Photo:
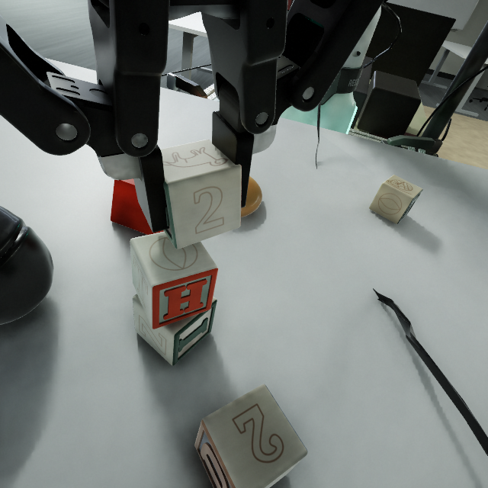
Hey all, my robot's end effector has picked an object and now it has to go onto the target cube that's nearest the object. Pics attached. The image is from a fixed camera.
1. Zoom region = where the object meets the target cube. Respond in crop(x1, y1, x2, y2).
crop(40, 110, 280, 350)
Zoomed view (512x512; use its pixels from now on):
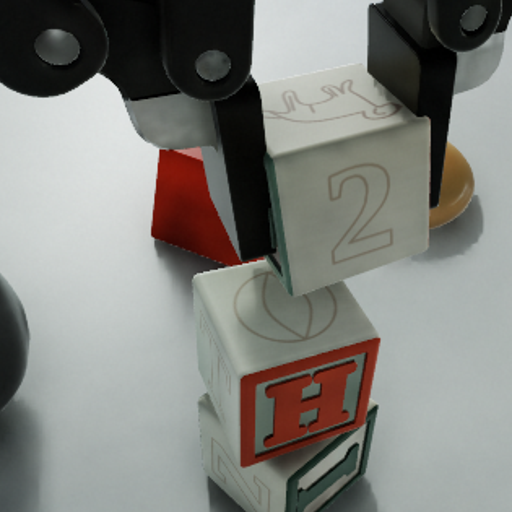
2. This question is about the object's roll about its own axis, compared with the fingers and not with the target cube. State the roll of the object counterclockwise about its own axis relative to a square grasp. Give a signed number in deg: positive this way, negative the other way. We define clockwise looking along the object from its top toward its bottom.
3
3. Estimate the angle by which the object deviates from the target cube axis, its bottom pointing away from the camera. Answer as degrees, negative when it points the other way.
-2
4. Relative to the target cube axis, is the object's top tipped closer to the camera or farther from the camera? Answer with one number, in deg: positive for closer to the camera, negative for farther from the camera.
-2
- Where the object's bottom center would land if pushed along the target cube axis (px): (329, 268)
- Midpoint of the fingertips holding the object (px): (325, 203)
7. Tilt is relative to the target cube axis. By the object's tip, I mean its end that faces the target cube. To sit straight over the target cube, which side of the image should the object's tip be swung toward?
Left
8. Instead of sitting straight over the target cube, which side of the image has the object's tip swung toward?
Right
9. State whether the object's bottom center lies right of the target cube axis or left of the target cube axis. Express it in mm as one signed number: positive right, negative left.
8.5
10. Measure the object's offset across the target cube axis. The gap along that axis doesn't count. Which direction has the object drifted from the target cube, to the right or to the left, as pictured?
It has drifted to the right.
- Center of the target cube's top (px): (285, 304)
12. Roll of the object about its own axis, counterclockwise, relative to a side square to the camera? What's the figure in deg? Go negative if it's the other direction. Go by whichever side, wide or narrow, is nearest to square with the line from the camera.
22
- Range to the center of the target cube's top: 14.5 cm
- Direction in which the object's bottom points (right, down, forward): [-0.02, 0.76, 0.65]
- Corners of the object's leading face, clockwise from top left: (238, 222), (366, 185), (431, 252), (291, 301)
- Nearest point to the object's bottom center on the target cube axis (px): (287, 271)
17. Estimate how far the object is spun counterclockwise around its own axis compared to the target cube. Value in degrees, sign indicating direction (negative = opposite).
1
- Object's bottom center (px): (333, 237)
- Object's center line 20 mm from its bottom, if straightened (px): (341, 156)
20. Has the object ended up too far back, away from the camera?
Yes
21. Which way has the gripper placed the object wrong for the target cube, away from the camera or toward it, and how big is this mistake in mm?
Away from the camera, 12.3 mm.
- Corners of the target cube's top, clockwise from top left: (190, 272), (322, 244), (384, 337), (239, 379)
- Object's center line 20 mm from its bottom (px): (325, 153)
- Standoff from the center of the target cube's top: 8.9 mm
